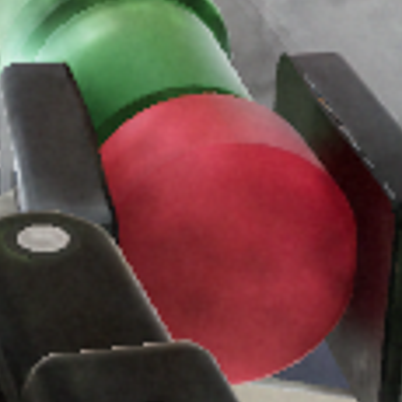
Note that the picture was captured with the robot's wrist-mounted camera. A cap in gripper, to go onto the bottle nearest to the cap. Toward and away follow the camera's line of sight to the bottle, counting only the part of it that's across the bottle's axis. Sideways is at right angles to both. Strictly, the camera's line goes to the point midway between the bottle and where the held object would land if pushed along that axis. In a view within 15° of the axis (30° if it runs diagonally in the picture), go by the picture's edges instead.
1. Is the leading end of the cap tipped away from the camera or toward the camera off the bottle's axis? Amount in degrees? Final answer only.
Away, 14°
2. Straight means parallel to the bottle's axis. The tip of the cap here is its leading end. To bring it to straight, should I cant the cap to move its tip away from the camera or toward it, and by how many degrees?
Tip toward the camera, 14°
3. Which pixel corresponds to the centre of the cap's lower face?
(197, 208)
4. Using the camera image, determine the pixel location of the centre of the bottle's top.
(173, 174)
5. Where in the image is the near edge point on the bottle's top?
(132, 100)
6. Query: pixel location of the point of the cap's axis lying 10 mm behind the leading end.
(223, 254)
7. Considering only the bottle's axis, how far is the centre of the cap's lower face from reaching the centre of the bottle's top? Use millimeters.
6.2 mm
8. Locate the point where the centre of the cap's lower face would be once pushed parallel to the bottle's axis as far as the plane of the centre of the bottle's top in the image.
(177, 171)
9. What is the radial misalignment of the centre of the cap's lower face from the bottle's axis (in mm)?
0.5 mm
